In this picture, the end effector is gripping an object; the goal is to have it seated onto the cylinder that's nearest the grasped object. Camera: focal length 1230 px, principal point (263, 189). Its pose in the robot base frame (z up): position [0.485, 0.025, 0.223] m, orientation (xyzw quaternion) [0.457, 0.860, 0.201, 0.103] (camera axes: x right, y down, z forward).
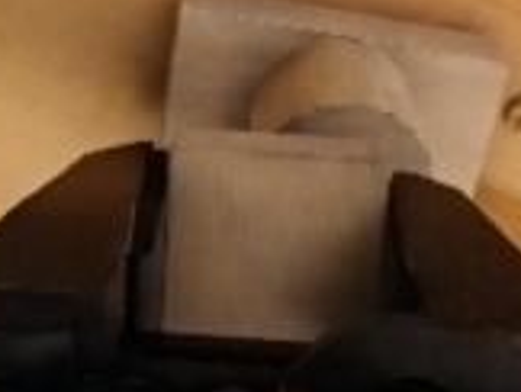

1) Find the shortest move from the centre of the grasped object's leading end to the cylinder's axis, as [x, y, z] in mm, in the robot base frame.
[-5.7, 10.3, 0.0]

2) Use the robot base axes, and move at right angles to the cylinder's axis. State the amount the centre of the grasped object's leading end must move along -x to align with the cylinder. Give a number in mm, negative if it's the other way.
+6

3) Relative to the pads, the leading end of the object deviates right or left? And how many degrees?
0°

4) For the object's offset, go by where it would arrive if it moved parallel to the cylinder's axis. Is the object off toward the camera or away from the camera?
toward the camera

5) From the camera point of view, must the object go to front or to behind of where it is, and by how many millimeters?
To behind, 2 mm

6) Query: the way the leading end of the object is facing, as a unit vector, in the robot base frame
[0.20, 0.14, -0.97]

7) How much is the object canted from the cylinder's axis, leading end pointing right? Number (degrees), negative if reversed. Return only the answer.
-1

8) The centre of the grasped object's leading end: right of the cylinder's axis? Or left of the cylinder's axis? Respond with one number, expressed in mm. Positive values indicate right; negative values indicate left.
-12

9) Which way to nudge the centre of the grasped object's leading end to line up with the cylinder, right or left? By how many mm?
12 mm right

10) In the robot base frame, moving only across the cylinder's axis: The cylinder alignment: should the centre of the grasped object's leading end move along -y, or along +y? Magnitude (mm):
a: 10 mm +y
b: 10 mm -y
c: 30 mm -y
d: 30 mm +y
a

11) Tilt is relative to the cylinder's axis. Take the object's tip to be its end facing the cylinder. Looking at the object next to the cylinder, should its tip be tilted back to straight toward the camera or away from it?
Its tip should be tilted back toward the camera.

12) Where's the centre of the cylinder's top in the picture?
(343, 187)

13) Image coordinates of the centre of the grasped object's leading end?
(271, 235)

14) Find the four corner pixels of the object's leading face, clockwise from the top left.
(175, 125), (382, 139), (363, 341), (164, 328)

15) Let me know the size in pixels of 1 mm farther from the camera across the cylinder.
5.6

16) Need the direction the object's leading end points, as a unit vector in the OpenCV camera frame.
[-0.01, -0.21, 0.98]

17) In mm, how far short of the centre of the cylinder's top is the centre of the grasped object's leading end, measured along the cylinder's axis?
18 mm

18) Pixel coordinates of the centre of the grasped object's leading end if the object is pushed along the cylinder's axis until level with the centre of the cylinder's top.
(269, 181)

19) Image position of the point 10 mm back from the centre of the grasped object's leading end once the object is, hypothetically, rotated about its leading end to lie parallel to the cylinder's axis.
(272, 269)

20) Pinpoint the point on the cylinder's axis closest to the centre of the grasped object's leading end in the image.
(351, 241)
